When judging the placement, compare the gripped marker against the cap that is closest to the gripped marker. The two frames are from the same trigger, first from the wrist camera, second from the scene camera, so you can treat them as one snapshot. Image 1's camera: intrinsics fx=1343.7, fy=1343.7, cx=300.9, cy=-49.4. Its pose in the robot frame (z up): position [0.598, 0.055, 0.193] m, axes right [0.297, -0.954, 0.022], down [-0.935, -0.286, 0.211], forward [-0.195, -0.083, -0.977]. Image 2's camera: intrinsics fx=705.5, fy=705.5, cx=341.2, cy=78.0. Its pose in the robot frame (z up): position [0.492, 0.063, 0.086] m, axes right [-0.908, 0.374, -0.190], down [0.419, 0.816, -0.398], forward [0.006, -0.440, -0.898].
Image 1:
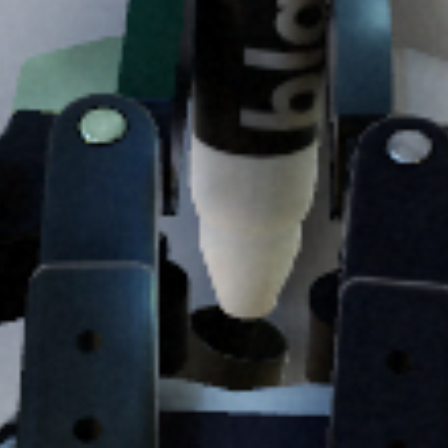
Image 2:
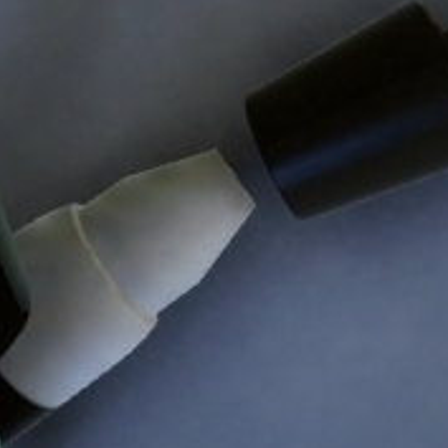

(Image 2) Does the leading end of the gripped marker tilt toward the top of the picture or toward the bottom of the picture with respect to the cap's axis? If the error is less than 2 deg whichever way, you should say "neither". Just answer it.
Up
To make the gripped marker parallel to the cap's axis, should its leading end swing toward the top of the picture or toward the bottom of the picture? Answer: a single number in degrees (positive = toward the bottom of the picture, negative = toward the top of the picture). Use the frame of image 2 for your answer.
11
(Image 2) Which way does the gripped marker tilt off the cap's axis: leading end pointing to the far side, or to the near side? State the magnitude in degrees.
12 deg to the far side
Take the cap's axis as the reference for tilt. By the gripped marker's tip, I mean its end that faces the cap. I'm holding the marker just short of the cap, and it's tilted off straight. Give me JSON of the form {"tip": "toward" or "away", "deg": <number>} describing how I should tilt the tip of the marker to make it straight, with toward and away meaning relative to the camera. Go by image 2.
{"tip": "toward", "deg": 12}
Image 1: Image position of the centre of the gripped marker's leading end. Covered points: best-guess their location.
[246, 303]
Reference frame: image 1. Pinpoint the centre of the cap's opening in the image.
[237, 333]
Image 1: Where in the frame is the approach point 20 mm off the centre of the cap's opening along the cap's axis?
[277, 212]
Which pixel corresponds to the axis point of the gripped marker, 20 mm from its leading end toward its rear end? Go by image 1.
[252, 182]
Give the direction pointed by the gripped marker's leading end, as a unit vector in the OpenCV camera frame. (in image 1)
[-0.05, 0.95, 0.31]
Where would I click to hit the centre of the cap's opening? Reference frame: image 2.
[274, 157]
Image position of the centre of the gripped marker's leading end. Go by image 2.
[236, 177]
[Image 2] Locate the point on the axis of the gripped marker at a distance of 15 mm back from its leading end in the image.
[124, 256]
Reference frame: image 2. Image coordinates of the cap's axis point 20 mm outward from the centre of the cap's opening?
[118, 230]
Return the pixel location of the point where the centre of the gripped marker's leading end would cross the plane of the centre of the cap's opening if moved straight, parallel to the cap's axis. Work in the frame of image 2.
[275, 159]
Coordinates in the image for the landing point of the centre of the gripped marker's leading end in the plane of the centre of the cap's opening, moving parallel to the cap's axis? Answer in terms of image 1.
[237, 333]
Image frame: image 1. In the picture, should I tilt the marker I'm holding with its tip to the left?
Yes
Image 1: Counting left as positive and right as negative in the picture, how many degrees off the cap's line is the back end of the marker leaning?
13°
